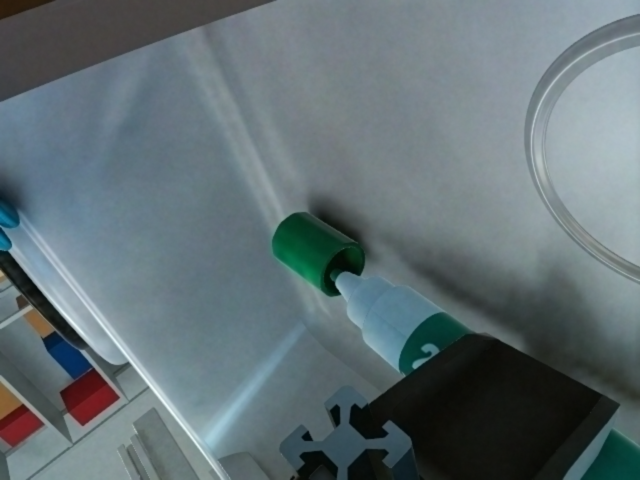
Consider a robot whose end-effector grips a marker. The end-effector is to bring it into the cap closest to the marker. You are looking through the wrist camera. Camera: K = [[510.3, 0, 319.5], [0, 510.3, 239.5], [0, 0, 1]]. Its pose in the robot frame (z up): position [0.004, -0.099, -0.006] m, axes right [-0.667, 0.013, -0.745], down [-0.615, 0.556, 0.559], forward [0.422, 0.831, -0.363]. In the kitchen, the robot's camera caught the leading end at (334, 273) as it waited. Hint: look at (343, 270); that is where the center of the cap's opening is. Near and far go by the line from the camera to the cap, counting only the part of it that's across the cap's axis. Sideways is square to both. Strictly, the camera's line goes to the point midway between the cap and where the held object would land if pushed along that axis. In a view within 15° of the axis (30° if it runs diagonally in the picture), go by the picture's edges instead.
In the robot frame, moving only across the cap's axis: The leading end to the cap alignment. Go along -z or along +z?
-z
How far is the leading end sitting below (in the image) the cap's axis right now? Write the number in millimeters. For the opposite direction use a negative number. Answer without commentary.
2.1
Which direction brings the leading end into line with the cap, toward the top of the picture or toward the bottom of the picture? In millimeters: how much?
2.1 mm up
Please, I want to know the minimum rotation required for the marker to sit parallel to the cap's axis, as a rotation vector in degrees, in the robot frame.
[1, -3, 0]
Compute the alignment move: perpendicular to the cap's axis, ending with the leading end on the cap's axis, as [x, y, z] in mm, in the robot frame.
[-0.8, 2.3, -3.6]
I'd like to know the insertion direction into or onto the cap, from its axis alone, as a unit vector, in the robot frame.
[0.95, 0.32, 0.00]
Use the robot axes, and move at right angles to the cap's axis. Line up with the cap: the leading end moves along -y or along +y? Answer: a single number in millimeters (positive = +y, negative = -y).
2.3
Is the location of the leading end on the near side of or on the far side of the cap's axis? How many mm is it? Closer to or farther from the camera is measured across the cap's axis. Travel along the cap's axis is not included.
3.8 mm to the near side
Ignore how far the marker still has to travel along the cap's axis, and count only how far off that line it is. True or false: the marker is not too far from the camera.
True
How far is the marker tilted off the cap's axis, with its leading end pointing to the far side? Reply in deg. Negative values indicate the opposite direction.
1
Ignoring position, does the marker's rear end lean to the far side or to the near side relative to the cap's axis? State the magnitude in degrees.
1° to the near side
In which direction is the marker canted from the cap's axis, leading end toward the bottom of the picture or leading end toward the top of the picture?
Up
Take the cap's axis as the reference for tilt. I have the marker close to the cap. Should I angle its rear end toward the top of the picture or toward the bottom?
Top
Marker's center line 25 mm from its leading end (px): (397, 322)
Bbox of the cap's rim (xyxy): [324, 247, 362, 292]
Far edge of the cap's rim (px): (356, 278)
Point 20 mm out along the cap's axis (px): (395, 305)
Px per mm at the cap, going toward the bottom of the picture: 3.6
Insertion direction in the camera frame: [-0.63, -0.40, 0.67]
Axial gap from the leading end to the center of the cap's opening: 0.8 mm
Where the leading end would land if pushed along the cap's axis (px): (332, 271)
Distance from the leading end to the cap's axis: 4.4 mm
